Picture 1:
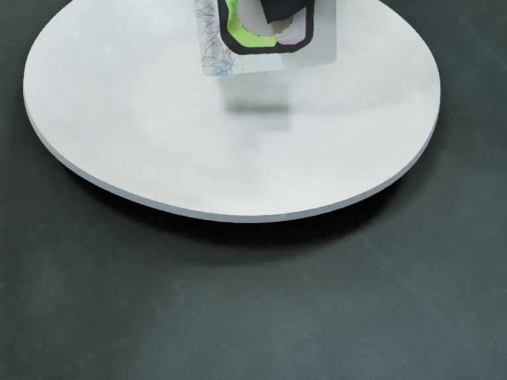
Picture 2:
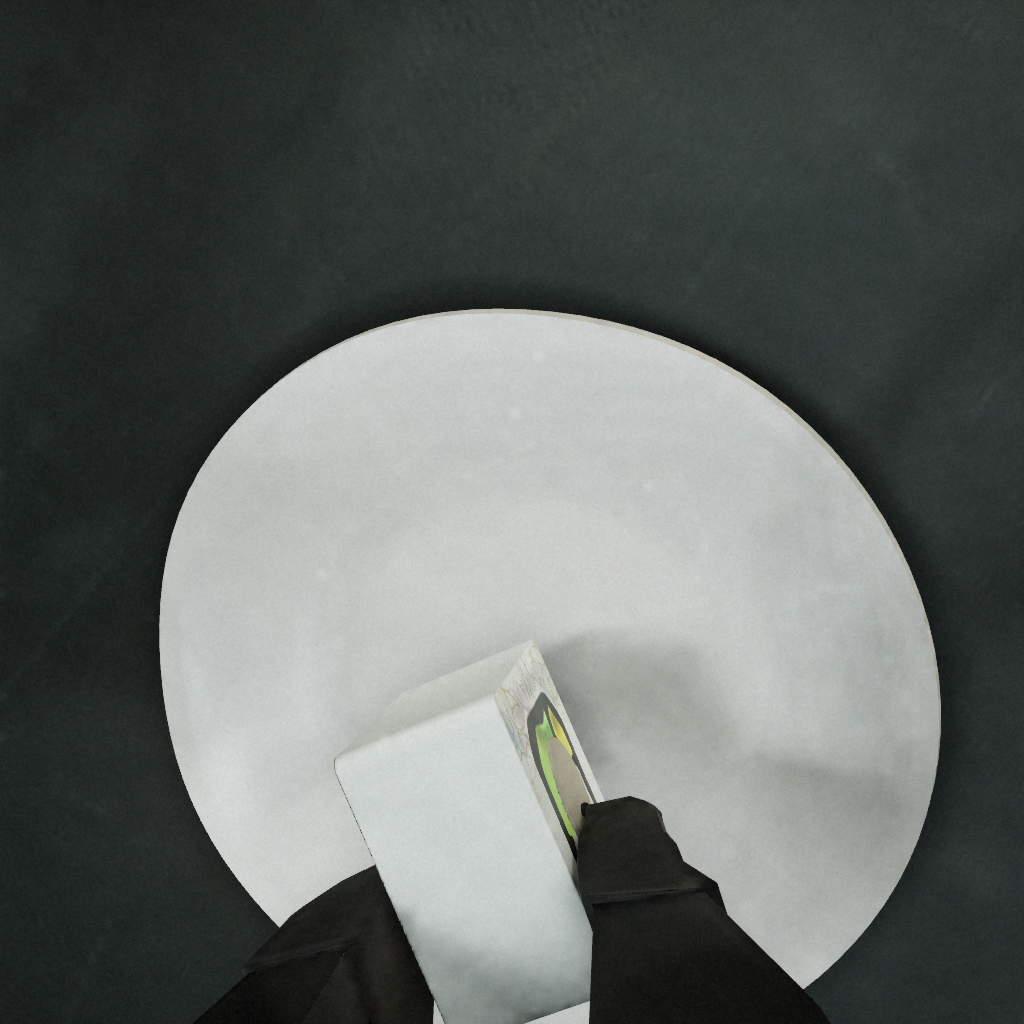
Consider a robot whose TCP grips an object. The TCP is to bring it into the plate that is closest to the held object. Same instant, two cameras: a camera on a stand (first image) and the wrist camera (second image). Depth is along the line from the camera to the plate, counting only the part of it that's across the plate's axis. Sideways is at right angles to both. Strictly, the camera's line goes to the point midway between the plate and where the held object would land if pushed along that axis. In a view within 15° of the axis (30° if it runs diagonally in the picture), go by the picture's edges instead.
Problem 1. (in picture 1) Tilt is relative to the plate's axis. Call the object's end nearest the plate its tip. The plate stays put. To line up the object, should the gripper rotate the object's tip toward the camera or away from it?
Rotate the tip 8.4° away from the camera.
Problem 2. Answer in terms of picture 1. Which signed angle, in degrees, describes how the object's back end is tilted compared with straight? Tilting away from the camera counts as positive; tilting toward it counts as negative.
+8.4°
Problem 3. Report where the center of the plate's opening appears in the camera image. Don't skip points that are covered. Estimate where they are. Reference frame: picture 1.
(235, 65)
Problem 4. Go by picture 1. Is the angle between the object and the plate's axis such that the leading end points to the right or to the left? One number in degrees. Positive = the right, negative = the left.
7.7
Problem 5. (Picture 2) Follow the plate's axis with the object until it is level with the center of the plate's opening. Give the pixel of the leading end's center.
(527, 763)
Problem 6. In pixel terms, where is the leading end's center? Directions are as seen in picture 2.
(519, 779)
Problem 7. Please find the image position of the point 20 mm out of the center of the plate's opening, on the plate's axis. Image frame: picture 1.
(239, 7)
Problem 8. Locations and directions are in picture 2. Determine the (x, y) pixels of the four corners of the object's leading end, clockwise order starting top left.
(405, 690), (533, 637), (634, 869), (504, 917)
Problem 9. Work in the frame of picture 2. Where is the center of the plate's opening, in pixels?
(512, 711)
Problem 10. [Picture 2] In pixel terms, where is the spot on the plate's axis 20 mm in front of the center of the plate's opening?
(476, 771)
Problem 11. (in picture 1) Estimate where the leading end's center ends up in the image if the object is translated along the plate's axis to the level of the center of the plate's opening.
(265, 68)
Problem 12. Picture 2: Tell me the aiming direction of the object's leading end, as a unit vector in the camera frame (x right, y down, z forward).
[0.15, -0.07, 0.99]
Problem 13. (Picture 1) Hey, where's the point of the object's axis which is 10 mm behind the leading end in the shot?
(264, 21)
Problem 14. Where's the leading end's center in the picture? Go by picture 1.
(266, 53)
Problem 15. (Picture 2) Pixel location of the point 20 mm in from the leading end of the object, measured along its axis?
(497, 826)
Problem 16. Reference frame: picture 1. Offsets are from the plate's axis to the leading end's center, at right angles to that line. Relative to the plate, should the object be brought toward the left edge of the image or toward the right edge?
It should be brought toward the left edge.
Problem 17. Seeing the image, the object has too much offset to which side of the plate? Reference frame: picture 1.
The right
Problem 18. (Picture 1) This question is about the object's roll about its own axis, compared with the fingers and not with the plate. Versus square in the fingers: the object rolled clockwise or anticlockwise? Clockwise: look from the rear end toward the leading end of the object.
anticlockwise
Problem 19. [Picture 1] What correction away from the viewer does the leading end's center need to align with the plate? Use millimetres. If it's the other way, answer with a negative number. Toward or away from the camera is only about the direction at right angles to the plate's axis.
0.4
